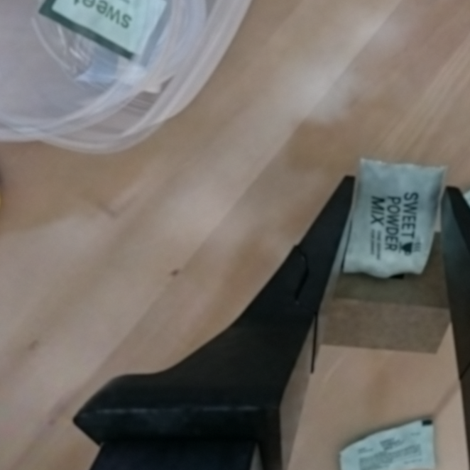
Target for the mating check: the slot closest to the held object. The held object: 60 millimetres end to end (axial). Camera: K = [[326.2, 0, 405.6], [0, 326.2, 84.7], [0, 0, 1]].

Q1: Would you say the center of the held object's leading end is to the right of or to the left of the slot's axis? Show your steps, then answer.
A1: Leading end at [382, 274], slot at [368, 268]
Gap along the axis ≈ 1.4 mm
Pushed straight in, it lands at [381, 276]
Its miss has a component of 14.3 px to the right
Scale that way ≈ 2.31 px/mm
Offset = 14.3 / 2.31 = 6.2 mm
Answer: right

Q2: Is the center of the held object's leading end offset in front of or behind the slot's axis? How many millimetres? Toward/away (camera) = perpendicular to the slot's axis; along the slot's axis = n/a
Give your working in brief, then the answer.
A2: Leading end at [382, 274], slot at [368, 268]
Gap along the axis ≈ 1.4 mm
Pushed straight in, it lands at [381, 276]
Its miss has a component of 4.3 px toward the viewer
Scale that way ≈ 2.2 px/mm
Offset = 4.3 / 2.2 = 2.0 mm
Answer: in front, 2.0 mm

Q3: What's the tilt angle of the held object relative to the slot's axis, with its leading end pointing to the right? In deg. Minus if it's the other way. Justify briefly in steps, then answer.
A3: Leading end at [382, 274]
50 mm back along its center line: [401, 184]
If it were straight, that would be at [405, 186]
The difference has a component of 4.0 px to the left
At about 2.75 px/mm, that's 4.0 / 2.75 = 1.5 mm
Its tail end leans asin(1.5 / 50) = 2° that way, so its leading end points to the right
Answer: +2

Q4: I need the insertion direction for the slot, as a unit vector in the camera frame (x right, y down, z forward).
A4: [-0.20, 0.88, 0.43]

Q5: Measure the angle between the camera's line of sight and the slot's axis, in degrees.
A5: 35°

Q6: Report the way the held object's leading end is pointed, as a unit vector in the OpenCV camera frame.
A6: [-0.17, 0.89, 0.41]

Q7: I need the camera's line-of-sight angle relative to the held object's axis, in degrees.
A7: 35°

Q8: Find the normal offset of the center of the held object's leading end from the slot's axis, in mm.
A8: 6.5 mm
